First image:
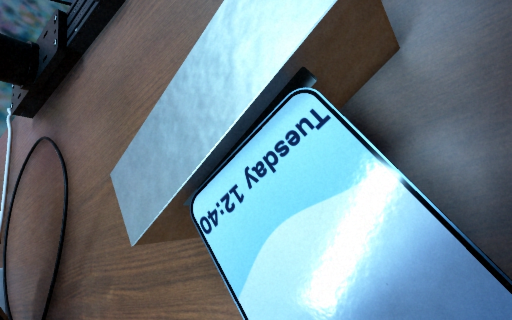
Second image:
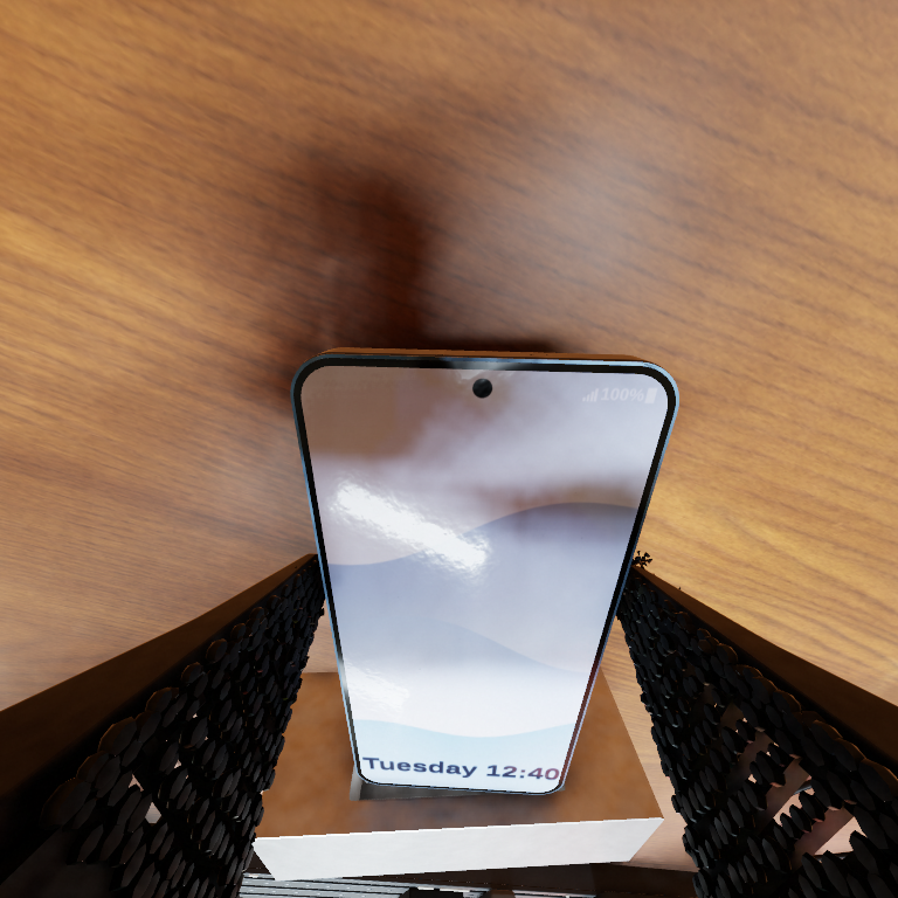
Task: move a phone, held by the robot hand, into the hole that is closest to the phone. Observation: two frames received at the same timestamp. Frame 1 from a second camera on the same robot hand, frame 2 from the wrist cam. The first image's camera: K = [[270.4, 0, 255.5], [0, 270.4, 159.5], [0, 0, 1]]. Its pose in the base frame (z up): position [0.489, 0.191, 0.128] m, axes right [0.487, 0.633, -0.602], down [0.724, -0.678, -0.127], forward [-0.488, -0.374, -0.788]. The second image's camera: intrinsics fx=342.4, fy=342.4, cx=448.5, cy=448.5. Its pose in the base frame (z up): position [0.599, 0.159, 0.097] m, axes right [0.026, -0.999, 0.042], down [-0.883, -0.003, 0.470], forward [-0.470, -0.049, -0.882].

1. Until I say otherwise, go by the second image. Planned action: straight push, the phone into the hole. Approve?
No. Swing the phone's back end 4 degrees closer to the camera, pivoting on its leading end. Turn it 5 degrees counterclockwise, as seen from its back end. Then push it straight in.
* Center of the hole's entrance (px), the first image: (244, 147)
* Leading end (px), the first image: (242, 148)
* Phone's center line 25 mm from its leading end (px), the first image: (275, 194)
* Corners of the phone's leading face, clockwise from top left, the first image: (295, 85), (303, 92), (201, 197), (189, 197)
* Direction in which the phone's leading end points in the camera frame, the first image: [-0.53, -0.73, 0.43]
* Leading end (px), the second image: (458, 777)
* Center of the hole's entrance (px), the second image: (457, 772)
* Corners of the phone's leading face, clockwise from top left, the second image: (374, 759), (543, 769), (547, 796), (369, 785)
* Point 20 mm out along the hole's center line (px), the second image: (459, 748)
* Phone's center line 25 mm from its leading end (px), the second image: (460, 740)
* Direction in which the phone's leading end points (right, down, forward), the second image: [-0.02, 0.91, 0.41]
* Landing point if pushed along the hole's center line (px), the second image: (458, 777)
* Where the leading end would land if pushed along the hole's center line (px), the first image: (242, 146)
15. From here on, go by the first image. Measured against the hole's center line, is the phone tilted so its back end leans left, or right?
Right
